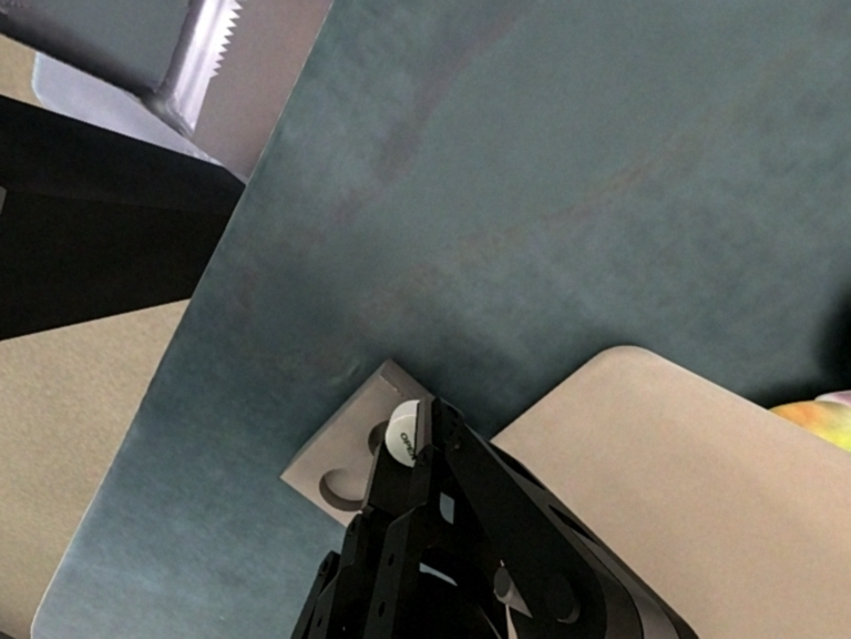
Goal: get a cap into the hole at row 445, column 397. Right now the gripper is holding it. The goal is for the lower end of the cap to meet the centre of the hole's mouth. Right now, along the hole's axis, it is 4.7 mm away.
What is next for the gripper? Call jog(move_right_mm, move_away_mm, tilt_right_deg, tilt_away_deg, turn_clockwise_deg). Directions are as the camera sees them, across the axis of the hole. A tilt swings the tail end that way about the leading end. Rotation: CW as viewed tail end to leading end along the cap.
jog(-9.8, 20.7, 1, 0, 0)
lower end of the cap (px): (419, 425)
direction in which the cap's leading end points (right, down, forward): [0.11, -0.27, 0.96]
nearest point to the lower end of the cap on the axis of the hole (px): (395, 450)
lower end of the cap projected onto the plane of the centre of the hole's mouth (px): (420, 420)
